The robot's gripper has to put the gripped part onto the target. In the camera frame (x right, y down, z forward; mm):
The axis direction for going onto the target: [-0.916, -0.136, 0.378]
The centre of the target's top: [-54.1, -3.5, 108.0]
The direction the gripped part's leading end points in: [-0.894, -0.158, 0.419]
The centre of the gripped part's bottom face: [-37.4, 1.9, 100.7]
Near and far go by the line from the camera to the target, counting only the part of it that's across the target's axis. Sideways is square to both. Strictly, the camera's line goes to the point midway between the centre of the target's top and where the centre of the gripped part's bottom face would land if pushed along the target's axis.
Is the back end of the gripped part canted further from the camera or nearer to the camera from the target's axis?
Nearer
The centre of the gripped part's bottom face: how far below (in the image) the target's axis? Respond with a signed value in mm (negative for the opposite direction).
3
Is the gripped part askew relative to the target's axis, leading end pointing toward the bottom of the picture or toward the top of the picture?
Up
